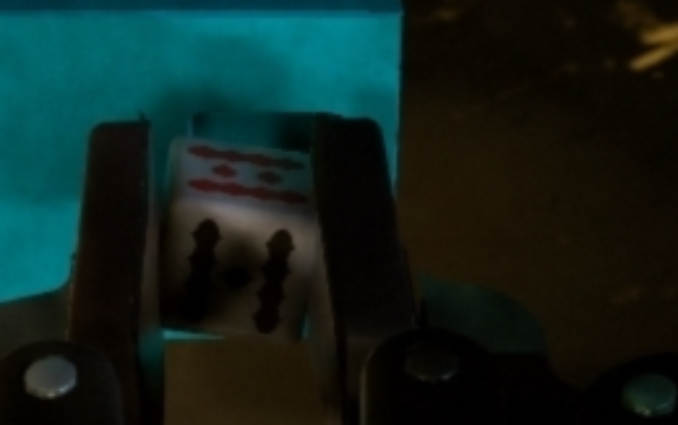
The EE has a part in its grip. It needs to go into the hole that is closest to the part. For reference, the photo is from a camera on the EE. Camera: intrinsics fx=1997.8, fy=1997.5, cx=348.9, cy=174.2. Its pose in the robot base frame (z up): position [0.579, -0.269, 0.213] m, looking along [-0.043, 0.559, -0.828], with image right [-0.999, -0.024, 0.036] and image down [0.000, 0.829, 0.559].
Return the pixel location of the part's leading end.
(234, 204)
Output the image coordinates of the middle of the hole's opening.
(268, 179)
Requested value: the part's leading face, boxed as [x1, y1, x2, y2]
[150, 129, 319, 276]
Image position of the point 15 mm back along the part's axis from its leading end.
(235, 274)
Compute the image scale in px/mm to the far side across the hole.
7.3
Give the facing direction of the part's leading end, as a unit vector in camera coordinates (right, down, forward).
[-0.06, -0.47, 0.88]
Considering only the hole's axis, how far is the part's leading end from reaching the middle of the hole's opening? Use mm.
8 mm
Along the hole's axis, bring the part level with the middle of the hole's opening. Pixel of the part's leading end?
(235, 162)
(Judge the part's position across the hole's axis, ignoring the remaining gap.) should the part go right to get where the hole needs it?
yes
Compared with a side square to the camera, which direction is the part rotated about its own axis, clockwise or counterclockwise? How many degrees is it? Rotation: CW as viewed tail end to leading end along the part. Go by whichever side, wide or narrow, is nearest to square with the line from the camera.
clockwise, 10°
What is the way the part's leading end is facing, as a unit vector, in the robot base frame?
[0.02, 0.11, -0.99]
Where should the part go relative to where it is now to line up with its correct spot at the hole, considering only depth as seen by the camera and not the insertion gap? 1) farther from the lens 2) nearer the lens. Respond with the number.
1
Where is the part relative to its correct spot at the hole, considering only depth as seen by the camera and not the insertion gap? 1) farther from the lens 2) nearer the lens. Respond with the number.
2
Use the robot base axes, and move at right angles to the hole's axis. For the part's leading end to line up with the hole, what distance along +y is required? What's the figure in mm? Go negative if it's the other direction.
2
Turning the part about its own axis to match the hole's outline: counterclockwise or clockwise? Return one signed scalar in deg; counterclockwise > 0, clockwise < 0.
10
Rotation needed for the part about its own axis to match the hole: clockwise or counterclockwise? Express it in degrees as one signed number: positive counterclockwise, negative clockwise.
10
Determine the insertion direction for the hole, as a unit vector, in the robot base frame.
[0.00, 0.00, -1.00]
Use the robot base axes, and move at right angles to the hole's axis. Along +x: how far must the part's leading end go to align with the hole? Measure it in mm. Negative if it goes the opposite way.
-4
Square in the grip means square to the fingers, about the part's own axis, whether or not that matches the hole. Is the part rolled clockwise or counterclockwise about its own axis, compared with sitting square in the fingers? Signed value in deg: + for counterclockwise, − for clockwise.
-11
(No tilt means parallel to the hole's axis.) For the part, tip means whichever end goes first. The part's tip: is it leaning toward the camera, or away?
away
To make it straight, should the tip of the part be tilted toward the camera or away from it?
The tip should be tilted 6° toward the camera.
